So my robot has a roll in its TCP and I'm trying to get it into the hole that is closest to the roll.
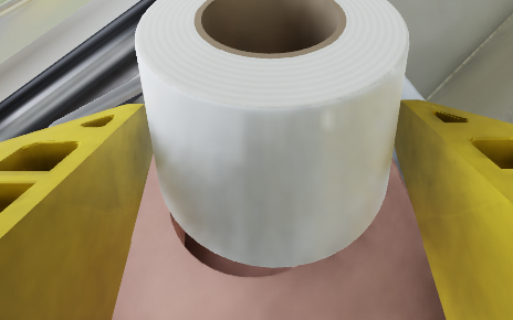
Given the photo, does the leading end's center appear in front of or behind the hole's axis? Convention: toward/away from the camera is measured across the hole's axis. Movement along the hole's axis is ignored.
in front
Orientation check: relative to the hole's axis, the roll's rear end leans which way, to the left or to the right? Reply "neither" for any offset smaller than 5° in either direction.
right
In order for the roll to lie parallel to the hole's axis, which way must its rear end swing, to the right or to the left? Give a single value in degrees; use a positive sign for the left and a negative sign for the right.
7
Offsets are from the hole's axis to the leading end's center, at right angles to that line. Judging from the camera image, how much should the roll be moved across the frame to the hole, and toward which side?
5.4 mm toward the left
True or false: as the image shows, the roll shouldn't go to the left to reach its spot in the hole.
False
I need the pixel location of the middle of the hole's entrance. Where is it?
(259, 170)
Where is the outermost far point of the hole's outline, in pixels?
(248, 106)
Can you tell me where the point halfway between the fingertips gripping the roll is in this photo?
(271, 119)
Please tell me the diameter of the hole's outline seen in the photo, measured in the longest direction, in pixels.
190 px
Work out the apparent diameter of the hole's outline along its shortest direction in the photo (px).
167 px
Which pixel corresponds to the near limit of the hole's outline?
(276, 274)
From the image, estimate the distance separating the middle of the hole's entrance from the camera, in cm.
14.6 cm
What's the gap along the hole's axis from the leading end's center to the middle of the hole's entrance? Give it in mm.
28.1 mm
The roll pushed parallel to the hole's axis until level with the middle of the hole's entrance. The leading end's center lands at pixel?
(282, 208)
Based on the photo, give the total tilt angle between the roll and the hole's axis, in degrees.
7°
